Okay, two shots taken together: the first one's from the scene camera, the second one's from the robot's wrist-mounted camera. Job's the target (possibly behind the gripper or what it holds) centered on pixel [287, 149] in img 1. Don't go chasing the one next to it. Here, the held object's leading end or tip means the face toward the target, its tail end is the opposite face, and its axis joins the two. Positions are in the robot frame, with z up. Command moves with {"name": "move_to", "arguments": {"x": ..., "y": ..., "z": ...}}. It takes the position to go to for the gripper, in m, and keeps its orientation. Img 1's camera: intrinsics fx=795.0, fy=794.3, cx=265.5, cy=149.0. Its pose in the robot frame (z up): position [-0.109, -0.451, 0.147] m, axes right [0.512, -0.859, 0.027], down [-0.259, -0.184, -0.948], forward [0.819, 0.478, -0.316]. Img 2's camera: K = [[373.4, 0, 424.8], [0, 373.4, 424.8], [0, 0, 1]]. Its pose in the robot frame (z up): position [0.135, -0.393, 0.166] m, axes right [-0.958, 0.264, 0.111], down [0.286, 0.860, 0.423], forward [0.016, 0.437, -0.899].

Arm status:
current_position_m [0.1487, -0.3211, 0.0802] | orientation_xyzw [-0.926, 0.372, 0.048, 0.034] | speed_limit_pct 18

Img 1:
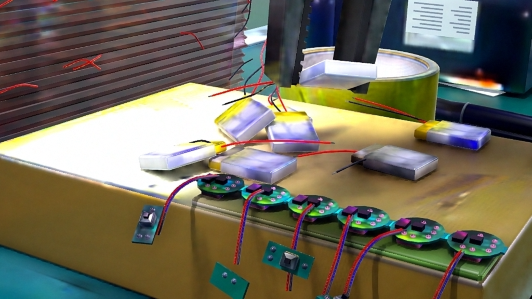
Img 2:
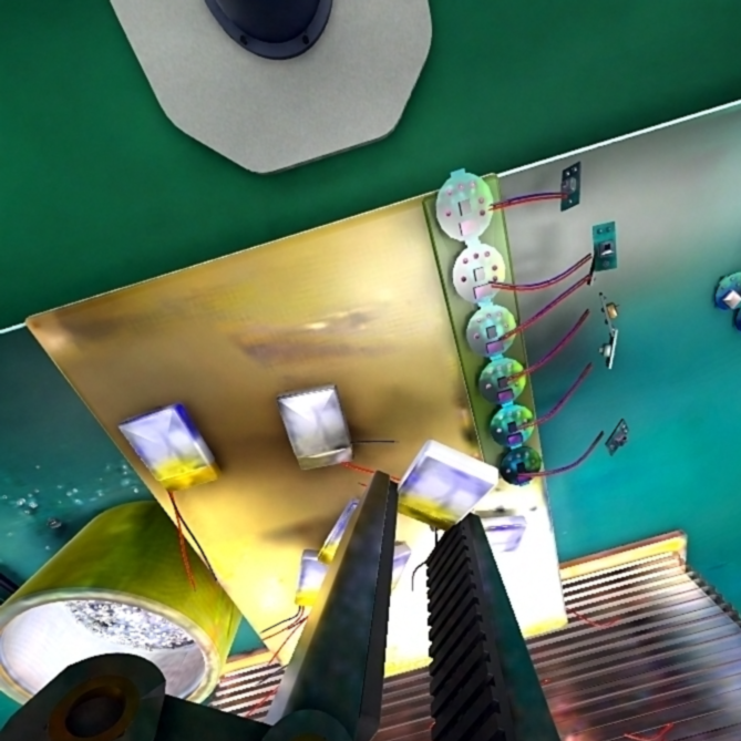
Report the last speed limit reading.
18%

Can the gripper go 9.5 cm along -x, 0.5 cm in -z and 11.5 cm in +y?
{"name": "move_to", "arguments": {"x": 0.0537, "y": -0.2061, "z": 0.0752}}
